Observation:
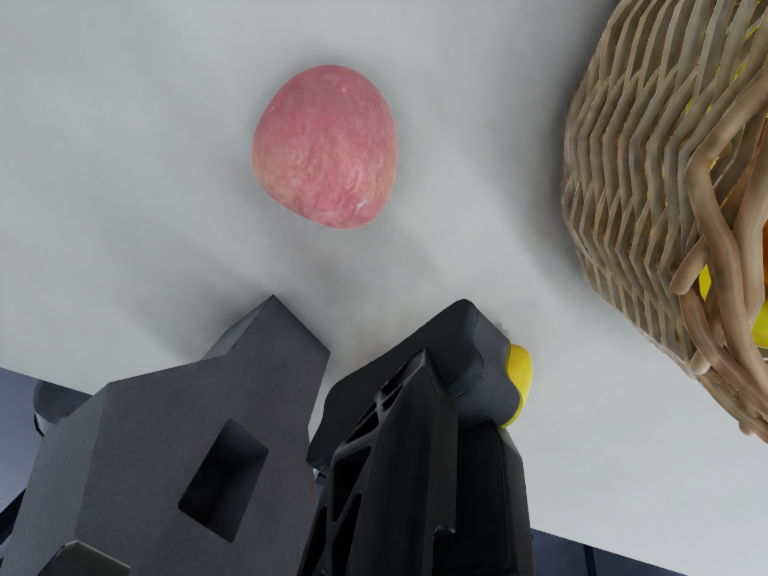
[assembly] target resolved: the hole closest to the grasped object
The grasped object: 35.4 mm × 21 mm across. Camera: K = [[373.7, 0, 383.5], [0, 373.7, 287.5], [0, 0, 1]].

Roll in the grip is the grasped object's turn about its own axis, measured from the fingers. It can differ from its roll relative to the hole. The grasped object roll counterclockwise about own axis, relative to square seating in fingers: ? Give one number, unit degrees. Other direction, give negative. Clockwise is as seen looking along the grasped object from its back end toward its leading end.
0
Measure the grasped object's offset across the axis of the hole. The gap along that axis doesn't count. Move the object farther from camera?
No
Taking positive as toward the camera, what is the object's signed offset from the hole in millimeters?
-18.3 mm
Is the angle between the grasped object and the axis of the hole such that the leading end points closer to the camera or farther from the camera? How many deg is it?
farther, 11°
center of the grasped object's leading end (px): [335, 437]
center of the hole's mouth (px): [229, 473]
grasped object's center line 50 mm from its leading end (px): [440, 378]
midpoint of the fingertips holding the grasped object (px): [449, 366]
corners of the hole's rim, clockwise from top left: [229, 415], [270, 450], [231, 545], [175, 507]
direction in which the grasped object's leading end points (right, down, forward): [-0.69, 0.55, 0.47]
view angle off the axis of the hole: 41°
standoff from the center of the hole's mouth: 33.1 mm
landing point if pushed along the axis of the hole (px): [273, 472]
